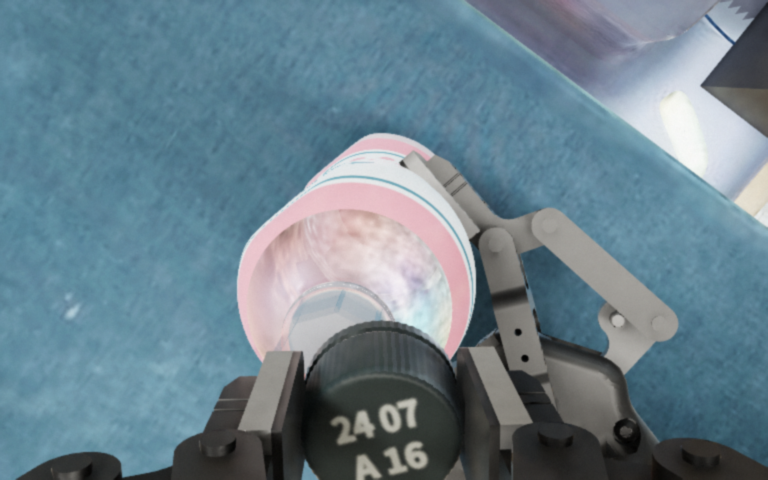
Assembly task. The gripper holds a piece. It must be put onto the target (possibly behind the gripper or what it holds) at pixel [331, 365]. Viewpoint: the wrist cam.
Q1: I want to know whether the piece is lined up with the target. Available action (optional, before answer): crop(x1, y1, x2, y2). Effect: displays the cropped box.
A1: crop(230, 110, 600, 480)
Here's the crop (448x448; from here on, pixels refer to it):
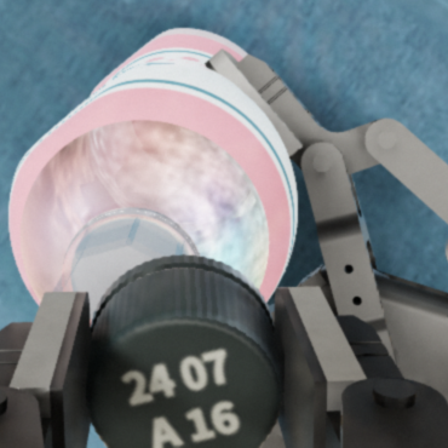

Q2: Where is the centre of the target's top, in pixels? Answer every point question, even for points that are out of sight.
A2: (122, 309)

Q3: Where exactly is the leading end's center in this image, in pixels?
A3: (182, 336)

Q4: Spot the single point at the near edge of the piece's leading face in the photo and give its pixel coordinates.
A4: (203, 255)

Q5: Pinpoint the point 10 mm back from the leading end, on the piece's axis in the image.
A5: (183, 369)

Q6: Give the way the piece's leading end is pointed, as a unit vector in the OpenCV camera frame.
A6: [-0.03, -0.35, 0.94]

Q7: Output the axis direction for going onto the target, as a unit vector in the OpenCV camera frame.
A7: [0.05, -0.21, 0.98]

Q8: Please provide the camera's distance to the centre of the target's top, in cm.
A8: 16.6 cm

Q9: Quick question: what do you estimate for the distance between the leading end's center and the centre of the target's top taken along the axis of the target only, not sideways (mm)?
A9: 4.6

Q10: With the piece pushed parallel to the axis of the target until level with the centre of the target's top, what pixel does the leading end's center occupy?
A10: (183, 325)

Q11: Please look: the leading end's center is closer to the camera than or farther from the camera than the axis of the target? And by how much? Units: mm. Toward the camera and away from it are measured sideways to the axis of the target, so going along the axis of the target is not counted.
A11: 0.5 mm farther

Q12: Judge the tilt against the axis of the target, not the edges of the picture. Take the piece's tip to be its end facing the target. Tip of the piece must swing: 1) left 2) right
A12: 2

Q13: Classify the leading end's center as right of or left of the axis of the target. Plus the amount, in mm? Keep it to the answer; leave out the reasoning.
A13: 11.0 mm right

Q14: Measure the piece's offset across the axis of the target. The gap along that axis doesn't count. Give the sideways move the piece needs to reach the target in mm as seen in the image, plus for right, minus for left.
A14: -11.0 mm

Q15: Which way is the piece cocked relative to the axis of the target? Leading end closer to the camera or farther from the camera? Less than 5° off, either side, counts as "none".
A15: Closer

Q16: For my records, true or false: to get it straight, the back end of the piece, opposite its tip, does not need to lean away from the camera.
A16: True

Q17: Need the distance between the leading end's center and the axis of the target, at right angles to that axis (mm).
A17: 11.1
